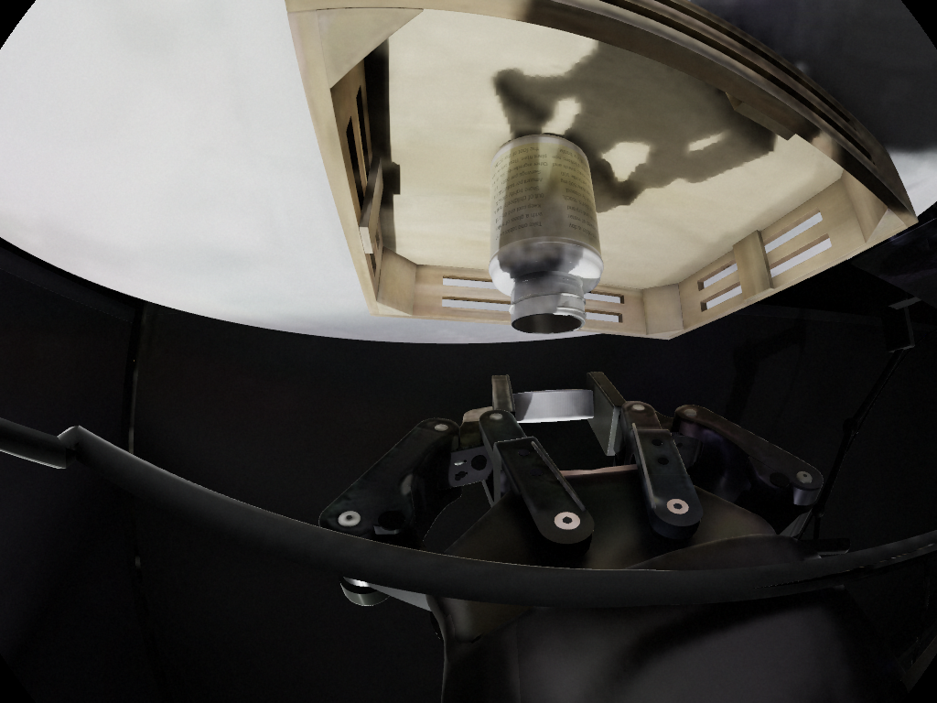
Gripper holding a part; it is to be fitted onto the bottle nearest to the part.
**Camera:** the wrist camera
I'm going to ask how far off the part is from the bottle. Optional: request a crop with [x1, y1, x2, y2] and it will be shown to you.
[440, 260, 620, 440]
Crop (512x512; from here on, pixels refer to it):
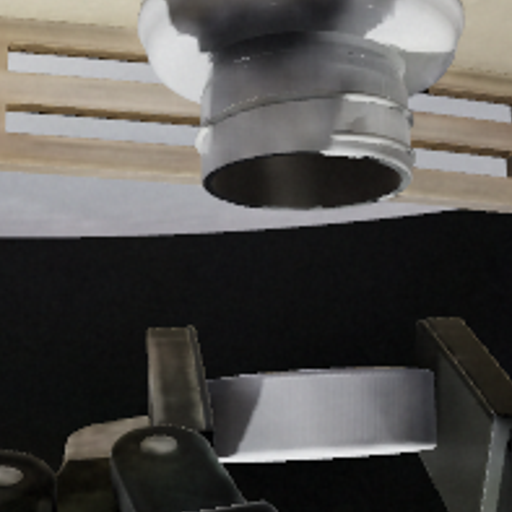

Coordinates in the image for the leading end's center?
[308, 382]

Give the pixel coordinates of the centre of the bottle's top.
[306, 184]

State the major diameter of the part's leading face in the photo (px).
256 px

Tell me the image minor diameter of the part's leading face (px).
24 px

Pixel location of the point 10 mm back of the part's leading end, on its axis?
[311, 446]

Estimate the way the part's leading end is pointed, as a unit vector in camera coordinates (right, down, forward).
[-0.03, -0.98, 0.21]

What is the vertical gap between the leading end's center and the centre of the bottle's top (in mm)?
33 mm

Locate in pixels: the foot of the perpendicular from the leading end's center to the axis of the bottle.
[309, 384]

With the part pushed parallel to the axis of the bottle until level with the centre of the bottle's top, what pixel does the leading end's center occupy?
[306, 180]

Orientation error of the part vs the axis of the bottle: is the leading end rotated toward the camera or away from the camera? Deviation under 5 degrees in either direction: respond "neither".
neither

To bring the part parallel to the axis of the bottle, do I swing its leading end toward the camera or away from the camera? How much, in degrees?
Away, 1 degree

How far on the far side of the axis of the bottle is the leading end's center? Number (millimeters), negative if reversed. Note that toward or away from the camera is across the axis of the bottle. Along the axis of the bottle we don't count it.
-2
